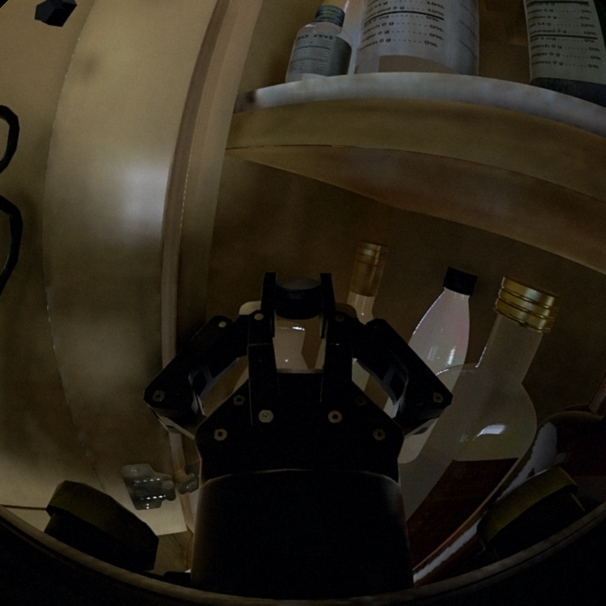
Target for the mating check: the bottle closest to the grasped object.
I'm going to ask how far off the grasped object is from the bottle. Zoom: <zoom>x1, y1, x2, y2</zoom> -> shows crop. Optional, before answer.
<zoom>250, 270, 350, 370</zoom>
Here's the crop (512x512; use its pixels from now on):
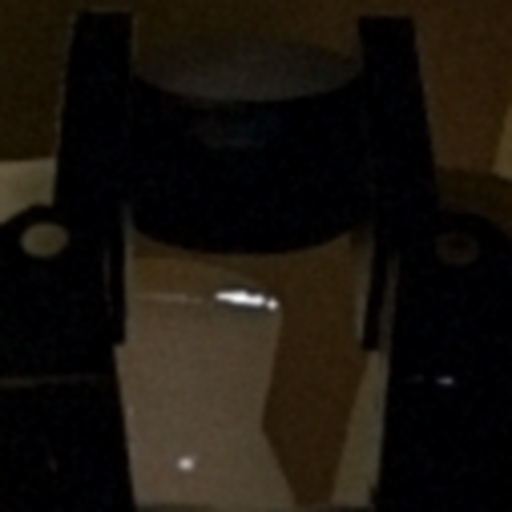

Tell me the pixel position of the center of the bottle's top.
x=186, y=298

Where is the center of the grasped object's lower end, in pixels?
x=240, y=209

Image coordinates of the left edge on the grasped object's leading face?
x=122, y=204

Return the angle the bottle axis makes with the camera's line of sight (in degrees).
66

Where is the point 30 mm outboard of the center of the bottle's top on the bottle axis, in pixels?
x=225, y=76

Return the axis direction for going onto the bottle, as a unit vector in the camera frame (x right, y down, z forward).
[-0.18, 0.93, 0.32]

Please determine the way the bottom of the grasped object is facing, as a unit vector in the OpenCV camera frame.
[-0.03, 0.94, 0.35]

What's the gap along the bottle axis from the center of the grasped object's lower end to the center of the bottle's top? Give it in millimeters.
13.1 mm

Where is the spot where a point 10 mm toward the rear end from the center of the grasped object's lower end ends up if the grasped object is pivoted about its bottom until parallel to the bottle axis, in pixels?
x=253, y=135

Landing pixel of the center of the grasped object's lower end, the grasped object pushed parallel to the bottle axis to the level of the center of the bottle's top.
x=222, y=303

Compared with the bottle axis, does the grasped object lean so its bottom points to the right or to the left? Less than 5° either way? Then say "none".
Right

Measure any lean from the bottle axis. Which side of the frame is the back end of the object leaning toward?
Left

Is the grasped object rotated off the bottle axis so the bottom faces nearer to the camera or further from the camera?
Further

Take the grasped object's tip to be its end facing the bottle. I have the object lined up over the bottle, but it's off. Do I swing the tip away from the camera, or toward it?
Toward the camera.

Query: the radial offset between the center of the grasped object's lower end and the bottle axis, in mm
4.7
